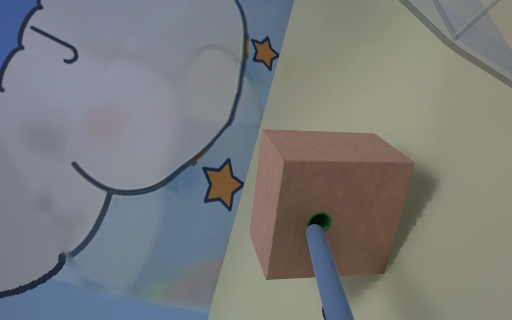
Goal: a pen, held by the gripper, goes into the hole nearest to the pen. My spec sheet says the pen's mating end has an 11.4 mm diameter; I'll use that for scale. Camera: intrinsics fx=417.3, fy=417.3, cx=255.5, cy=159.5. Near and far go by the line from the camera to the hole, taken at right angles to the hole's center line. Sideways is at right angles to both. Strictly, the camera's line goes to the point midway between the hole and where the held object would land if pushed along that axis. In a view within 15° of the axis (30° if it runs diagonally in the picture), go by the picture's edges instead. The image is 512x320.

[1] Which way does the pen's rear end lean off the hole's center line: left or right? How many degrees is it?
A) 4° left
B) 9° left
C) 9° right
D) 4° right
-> B

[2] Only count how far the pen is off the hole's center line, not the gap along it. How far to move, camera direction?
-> 6.4 mm away from the camera.

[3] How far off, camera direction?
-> 6.4 mm too close to the camera.

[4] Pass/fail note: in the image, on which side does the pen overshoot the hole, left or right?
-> Left

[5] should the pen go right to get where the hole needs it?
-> yes
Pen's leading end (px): (313, 229)
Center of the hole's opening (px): (319, 223)
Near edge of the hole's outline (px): (314, 215)
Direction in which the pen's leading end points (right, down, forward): [-0.04, -0.41, 0.91]
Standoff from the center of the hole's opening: 10.3 mm
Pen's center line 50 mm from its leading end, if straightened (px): (348, 286)
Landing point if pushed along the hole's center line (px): (308, 220)
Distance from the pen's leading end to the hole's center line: 8.2 mm
